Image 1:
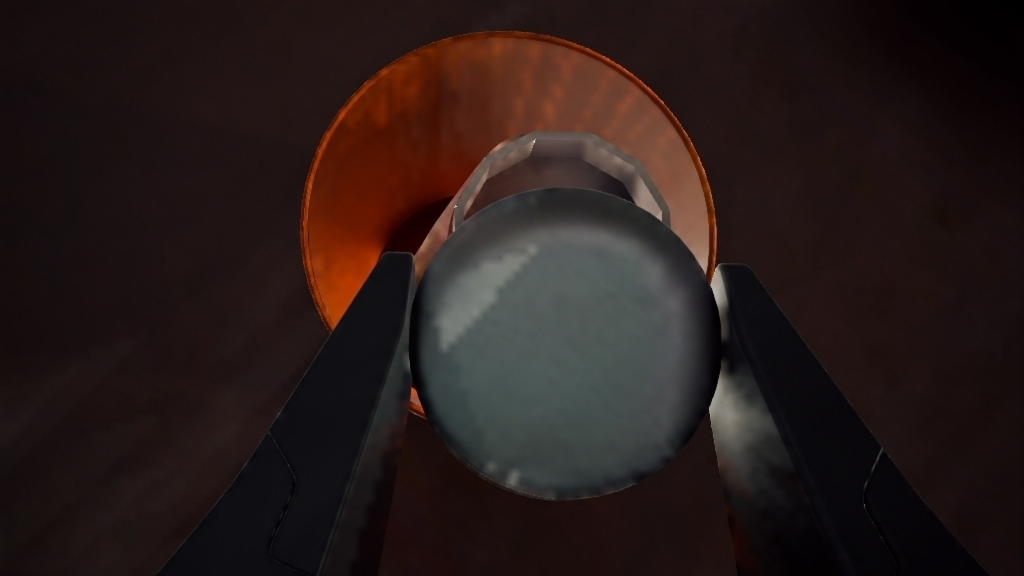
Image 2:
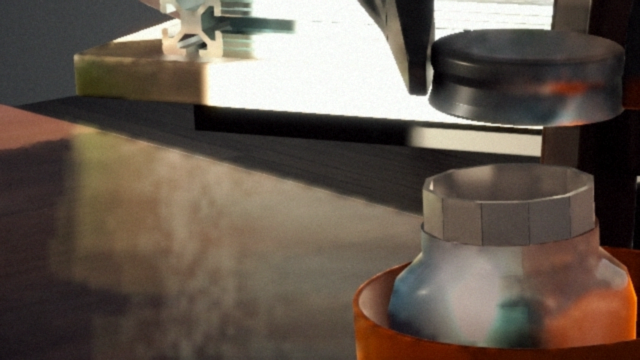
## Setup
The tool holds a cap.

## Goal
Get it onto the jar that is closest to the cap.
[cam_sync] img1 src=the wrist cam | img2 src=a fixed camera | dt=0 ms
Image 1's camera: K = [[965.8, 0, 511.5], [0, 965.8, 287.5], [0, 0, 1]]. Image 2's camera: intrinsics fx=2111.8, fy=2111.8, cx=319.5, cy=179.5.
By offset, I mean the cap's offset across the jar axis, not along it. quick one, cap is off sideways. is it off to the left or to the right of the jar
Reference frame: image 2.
to the right
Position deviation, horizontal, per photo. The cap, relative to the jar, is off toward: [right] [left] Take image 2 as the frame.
Right
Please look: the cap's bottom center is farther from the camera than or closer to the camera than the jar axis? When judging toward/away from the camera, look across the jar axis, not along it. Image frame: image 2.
farther
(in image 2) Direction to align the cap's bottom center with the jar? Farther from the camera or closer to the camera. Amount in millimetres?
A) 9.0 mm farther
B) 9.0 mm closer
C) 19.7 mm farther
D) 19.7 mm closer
D
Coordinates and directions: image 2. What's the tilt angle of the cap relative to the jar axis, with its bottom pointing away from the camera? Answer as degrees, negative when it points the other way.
1
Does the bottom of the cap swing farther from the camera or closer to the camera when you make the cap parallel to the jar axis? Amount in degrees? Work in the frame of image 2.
1° closer
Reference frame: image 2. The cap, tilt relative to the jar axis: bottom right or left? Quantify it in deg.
4° left
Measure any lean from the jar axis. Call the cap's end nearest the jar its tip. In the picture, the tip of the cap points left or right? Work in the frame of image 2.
left
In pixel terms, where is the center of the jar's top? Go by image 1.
(564, 236)
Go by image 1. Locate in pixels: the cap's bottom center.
(558, 350)
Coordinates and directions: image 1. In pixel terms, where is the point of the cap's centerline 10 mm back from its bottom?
(564, 339)
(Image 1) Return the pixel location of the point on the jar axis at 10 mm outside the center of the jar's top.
(574, 220)
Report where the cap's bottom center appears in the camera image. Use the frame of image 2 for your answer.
(525, 104)
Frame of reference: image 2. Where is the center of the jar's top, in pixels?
(508, 182)
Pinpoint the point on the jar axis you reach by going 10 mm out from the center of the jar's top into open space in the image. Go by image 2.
(507, 135)
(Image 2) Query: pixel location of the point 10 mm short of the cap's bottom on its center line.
(527, 58)
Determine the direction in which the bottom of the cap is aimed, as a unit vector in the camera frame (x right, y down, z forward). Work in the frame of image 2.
[-0.01, 0.97, 0.26]
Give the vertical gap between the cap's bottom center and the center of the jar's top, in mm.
12.3
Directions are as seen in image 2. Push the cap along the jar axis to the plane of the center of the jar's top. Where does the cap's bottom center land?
(527, 160)
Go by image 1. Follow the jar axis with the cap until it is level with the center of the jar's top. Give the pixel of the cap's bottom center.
(546, 359)
